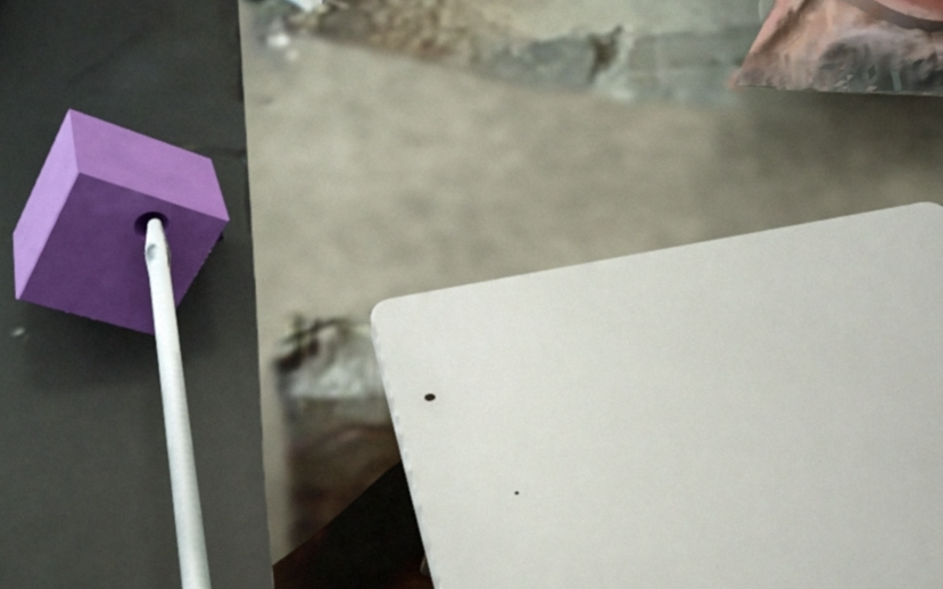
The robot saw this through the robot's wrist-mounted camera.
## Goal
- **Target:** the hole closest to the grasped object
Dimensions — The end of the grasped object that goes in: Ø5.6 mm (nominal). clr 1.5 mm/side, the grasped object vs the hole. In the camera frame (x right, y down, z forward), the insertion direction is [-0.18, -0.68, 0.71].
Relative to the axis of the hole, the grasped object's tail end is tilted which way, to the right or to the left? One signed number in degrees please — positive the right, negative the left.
-3

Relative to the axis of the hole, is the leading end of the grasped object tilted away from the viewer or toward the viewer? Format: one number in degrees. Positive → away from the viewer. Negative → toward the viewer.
2

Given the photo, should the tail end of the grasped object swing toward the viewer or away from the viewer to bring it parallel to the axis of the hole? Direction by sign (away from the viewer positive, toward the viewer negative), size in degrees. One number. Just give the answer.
2

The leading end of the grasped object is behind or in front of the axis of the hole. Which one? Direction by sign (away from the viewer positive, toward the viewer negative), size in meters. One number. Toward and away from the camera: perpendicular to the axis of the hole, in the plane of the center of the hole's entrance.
-0.003

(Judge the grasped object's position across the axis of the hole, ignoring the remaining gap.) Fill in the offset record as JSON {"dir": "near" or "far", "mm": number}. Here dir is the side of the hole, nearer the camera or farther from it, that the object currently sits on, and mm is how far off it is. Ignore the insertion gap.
{"dir": "near", "mm": 3}

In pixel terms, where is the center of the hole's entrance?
(151, 226)

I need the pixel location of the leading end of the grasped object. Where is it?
(154, 224)

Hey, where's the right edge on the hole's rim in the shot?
(169, 222)

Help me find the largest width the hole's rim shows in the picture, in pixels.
37 px

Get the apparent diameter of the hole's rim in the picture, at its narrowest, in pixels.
29 px

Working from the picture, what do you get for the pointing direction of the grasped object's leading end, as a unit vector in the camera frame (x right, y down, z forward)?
[-0.12, -0.67, 0.73]

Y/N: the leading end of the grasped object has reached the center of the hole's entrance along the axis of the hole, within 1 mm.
No

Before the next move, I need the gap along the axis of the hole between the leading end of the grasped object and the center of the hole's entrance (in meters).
0.004 m

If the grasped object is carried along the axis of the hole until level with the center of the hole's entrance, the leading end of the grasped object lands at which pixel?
(152, 214)

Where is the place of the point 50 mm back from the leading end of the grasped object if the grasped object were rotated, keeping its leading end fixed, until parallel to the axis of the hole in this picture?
(186, 373)
